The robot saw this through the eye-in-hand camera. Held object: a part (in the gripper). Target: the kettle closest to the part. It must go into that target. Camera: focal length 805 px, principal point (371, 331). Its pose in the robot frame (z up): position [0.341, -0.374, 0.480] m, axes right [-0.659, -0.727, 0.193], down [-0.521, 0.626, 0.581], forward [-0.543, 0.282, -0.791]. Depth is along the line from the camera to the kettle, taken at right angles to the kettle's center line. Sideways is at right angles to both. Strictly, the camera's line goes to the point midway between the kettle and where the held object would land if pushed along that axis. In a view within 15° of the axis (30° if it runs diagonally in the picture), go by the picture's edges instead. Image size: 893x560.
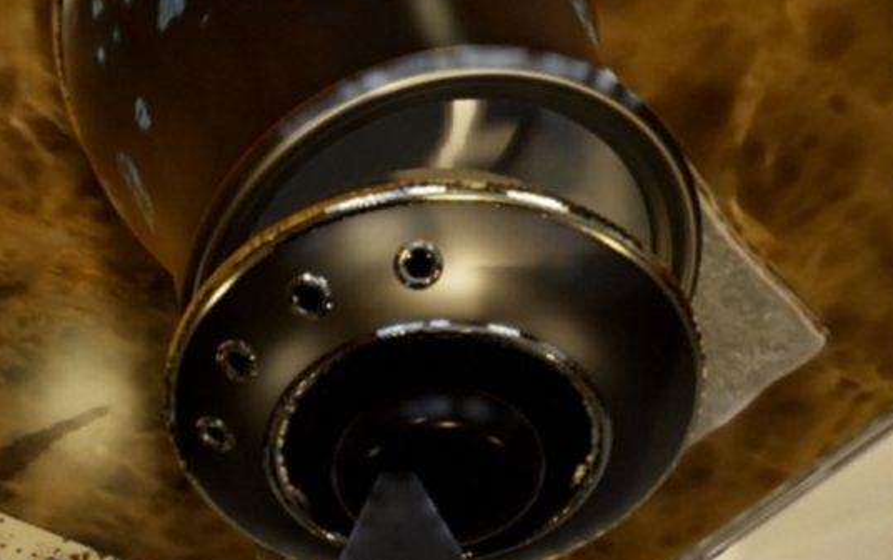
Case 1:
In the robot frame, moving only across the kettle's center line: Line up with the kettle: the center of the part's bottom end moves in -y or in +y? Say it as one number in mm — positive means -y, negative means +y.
+5.7
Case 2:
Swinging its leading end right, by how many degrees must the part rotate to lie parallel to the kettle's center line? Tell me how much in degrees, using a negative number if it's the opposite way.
-10
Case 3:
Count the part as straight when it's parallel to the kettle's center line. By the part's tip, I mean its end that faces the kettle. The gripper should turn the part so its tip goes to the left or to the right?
So the tip goes to the left.
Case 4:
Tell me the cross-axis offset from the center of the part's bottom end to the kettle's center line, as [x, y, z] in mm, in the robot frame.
[-4.0, -5.7, 0.0]
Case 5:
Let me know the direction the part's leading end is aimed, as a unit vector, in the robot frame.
[-0.10, -0.15, -0.98]
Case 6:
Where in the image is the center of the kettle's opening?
(454, 324)
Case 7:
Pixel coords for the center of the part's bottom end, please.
(426, 360)
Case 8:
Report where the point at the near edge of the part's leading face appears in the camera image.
(344, 180)
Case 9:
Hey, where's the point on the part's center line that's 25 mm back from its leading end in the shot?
(438, 476)
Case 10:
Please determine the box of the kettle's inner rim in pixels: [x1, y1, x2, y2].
[208, 84, 687, 495]
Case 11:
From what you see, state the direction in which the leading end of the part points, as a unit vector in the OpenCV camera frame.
[-0.01, -0.62, 0.79]
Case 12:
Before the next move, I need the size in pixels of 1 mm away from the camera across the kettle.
4.5
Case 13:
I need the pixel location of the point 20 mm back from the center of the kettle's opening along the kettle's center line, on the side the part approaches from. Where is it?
(490, 399)
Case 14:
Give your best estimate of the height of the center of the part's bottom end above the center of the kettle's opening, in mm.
7.7 mm
